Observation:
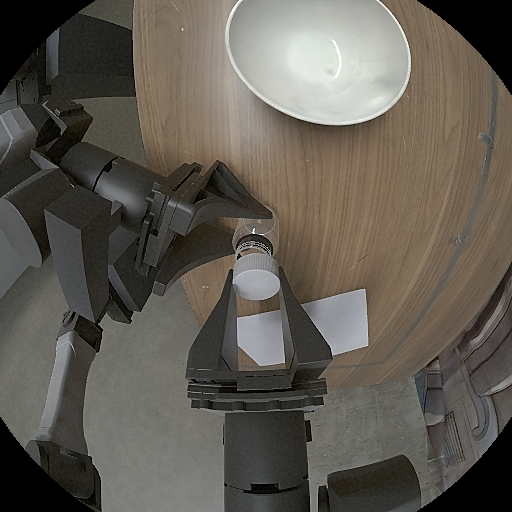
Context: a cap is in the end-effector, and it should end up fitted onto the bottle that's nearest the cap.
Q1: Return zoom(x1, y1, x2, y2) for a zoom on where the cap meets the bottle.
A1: zoom(210, 220, 310, 320)
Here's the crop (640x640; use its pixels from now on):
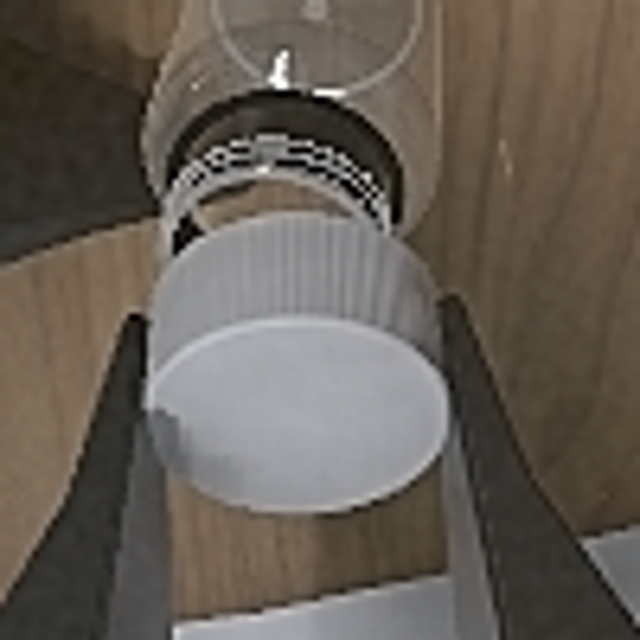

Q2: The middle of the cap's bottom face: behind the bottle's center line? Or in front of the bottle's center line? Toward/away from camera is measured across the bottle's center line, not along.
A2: in front

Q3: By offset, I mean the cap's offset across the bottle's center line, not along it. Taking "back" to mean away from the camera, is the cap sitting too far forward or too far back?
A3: too far forward

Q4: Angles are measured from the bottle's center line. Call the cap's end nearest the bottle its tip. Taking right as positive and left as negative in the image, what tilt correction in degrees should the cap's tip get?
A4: 7°

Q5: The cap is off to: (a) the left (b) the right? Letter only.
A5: b

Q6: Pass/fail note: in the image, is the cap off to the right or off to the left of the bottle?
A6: Off to the right

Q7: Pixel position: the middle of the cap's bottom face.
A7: (289, 313)

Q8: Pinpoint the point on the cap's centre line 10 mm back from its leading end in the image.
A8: (290, 372)

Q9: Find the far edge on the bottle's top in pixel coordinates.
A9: (257, 350)

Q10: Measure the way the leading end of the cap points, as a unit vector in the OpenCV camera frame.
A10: [-0.01, -0.68, 0.74]

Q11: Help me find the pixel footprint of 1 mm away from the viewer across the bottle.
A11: 5.5

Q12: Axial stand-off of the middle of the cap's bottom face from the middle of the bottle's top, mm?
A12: 17.3 mm

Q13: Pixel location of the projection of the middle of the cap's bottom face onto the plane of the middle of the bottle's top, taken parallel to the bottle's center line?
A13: (302, 231)
